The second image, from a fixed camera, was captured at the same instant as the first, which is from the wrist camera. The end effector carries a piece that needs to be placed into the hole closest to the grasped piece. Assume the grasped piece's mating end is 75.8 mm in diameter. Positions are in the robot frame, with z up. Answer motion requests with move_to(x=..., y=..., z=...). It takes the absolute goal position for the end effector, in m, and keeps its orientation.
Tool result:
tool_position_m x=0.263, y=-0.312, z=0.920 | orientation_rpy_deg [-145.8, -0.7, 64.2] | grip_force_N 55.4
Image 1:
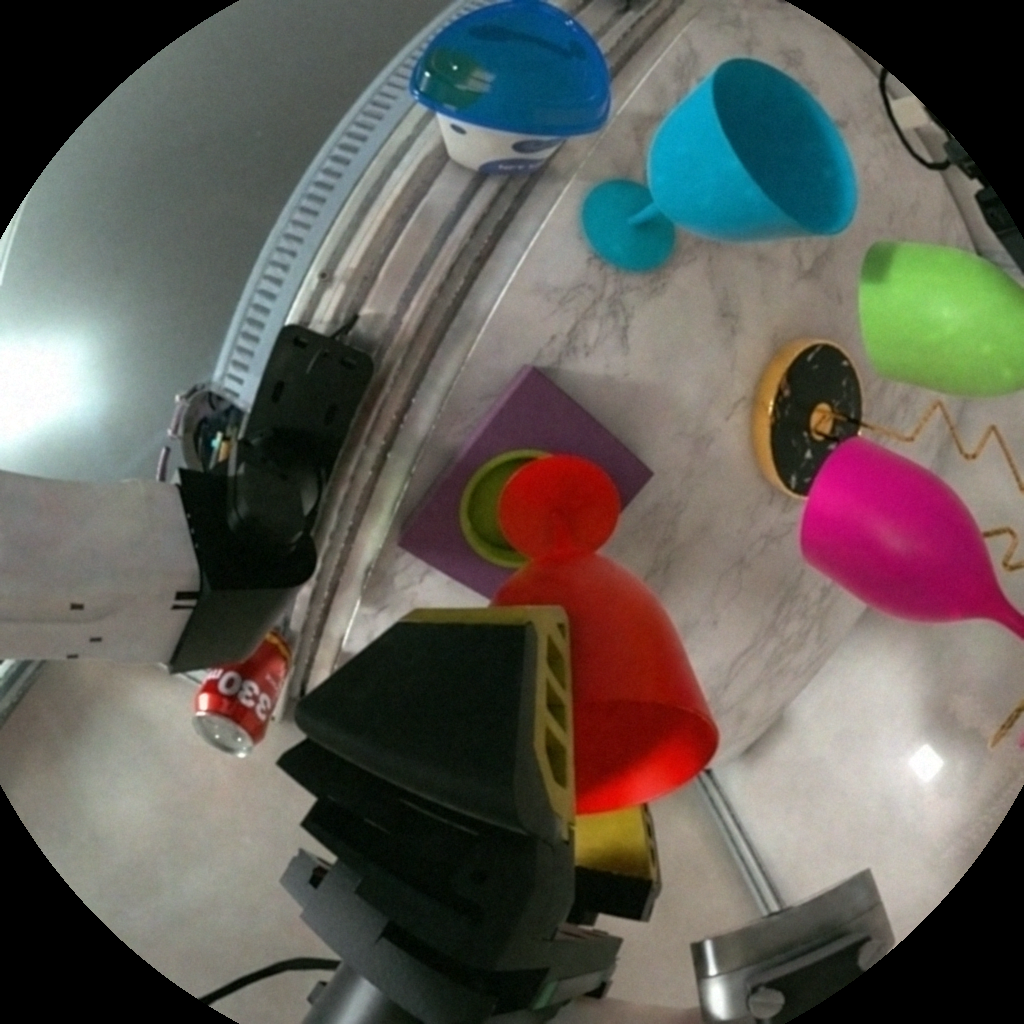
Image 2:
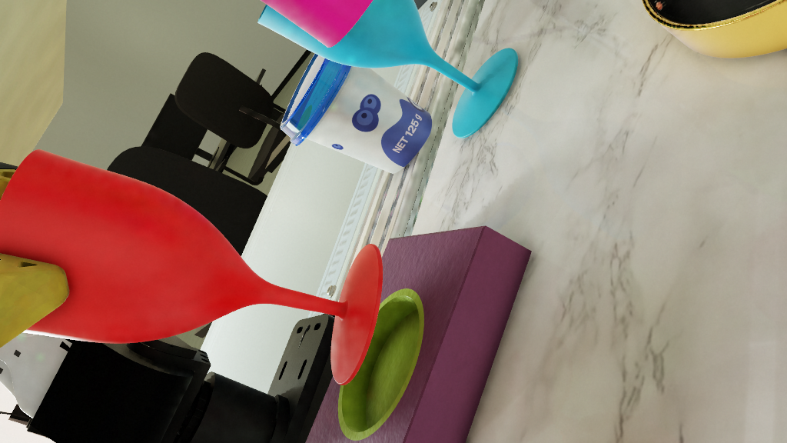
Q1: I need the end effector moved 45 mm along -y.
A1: move_to(x=0.263, y=-0.357, z=0.920)
